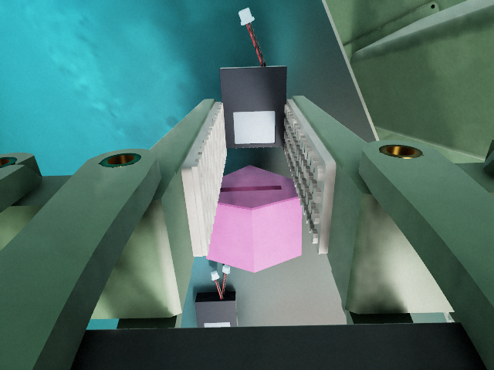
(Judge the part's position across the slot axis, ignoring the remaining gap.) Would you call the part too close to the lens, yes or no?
No
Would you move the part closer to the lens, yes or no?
Yes
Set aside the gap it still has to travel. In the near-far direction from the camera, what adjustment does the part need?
Move it nearer the camera.
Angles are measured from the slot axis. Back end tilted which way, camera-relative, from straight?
Toward the camera.
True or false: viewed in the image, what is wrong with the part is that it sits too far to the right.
True
